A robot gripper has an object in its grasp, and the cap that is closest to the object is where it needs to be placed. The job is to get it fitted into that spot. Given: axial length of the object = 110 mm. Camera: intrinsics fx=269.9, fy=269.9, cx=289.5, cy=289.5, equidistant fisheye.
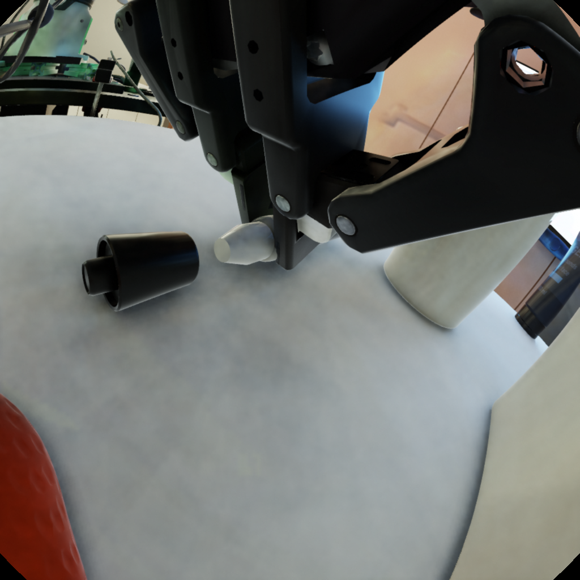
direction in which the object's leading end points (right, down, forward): [-0.55, 0.30, -0.78]
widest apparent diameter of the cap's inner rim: 50 px
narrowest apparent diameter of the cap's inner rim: 26 px
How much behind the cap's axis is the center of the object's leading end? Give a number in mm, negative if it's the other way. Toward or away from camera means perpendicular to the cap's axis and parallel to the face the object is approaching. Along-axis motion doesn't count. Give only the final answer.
-0.3
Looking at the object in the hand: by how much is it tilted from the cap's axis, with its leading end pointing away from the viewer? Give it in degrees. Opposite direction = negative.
-0.4
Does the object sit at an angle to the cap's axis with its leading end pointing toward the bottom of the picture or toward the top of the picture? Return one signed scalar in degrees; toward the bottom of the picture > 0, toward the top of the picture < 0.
4.5
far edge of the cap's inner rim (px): [171, 260]
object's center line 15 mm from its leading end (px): [252, 242]
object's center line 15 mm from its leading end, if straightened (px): [253, 245]
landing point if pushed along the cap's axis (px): [184, 257]
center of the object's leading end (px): [221, 250]
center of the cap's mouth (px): [184, 258]
